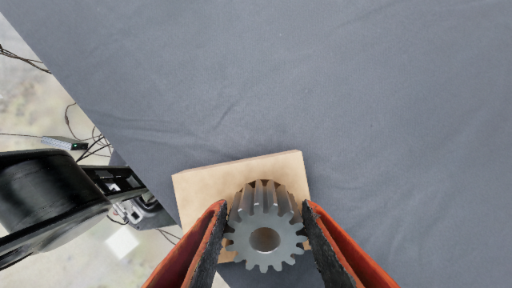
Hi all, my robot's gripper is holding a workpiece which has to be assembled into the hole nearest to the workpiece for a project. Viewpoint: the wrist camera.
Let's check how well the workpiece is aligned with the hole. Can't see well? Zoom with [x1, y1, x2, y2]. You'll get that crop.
[220, 130, 350, 260]
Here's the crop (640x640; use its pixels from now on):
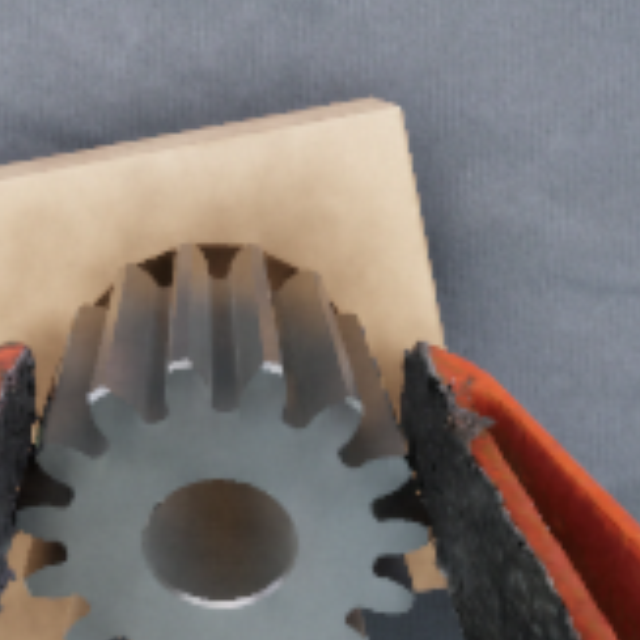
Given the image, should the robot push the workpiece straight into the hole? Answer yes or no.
No. Tilt the workpiece's back end 12° toward the viewer, pivoting on its leading end. Shift the workpiece 5.6 mm away from the viewer. Then push it straight in.
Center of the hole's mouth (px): [214, 390]
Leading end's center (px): [215, 383]
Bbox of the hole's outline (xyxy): [67, 243, 364, 534]
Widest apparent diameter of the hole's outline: 298 px
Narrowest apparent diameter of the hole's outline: 290 px
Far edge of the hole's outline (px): [217, 537]
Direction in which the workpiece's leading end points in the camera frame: [0.03, -0.24, 0.97]
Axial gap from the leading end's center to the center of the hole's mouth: 10.1 mm
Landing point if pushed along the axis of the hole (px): [214, 353]
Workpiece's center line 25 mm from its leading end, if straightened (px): [217, 495]
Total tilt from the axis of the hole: 12°
